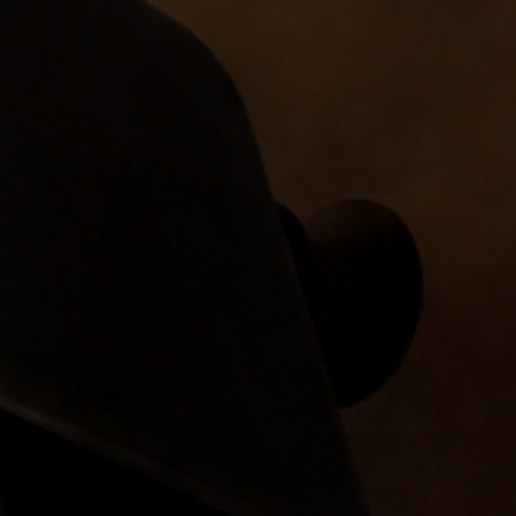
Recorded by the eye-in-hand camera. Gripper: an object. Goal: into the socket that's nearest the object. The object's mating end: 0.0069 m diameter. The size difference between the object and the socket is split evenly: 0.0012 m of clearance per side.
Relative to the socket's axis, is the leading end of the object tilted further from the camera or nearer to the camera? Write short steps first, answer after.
If it were straight, the object would be seen about 49° from end-on
It's seen about 31° from end-on
Its tail end leans 49 - 31 = 18° nearer to the camera, so its leading end points further from the camera
Answer: Further
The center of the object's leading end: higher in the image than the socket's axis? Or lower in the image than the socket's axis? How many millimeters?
Higher, 0.1 mm
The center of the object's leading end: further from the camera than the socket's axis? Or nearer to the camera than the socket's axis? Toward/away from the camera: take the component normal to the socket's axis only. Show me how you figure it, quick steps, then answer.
Leading end at (255, 270), socket at (340, 302)
Gap along the axis ≈ 2.7 mm
Pushed straight in, it lands at (300, 286)
Its miss has a component of 42.6 px further from the camera
Scale that way ≈ 16.33 px/mm
Offset = 42.6 / 16.33 = 2.6 mm
Answer: Further
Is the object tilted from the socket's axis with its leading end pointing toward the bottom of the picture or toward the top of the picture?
Up
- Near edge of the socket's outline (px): (417, 328)
